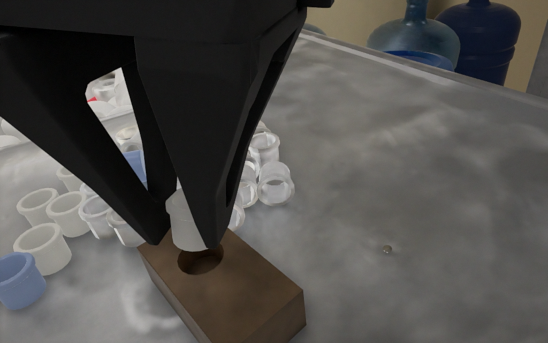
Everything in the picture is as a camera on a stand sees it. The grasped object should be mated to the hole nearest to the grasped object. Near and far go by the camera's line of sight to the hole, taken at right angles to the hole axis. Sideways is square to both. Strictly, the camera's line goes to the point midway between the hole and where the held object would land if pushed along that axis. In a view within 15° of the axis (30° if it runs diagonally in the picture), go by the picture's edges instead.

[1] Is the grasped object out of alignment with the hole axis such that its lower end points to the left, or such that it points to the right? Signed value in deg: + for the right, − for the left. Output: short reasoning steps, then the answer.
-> Lower end at (196, 238)
10 mm back along its center line: (195, 215)
If it were straight, that would be at (189, 217)
The difference has a component of 6.2 px to the right
At about 2.89 px/mm, that's 6.2 / 2.89 = 2.1 mm
Its top leans asin(2.1 / 10) = 12° that way, so its lower end points to the left
=> -12
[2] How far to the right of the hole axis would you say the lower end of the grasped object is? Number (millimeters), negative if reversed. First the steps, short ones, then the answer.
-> Lower end at (196, 238), hole at (200, 255)
Gap along the axis ≈ 9.6 mm
Pushed straight in, it lands at (201, 255)
Its miss has a component of 1.1 px to the right
Scale that way ≈ 2.68 px/mm
Offset = 1.1 / 2.68 = 0.4 mm
=> +0.4
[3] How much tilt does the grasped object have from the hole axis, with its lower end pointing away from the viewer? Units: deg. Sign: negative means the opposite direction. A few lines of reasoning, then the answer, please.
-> Lower end at (196, 238)
10 mm back along its center line: (195, 215)
If it were straight, that would be at (189, 217)
The difference has a component of 1.6 px away from the viewer
At about 1.74 px/mm, that's 1.6 / 1.74 = 0.9 mm
Its top leans asin(0.9 / 10) = 5° that way, so its lower end points toward the viewer
=> -5
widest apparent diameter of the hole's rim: 48 px
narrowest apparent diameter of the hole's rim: 33 px
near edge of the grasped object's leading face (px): (201, 251)
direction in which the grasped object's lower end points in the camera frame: [-0.06, 0.91, 0.42]
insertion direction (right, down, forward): [0.11, 0.82, 0.56]
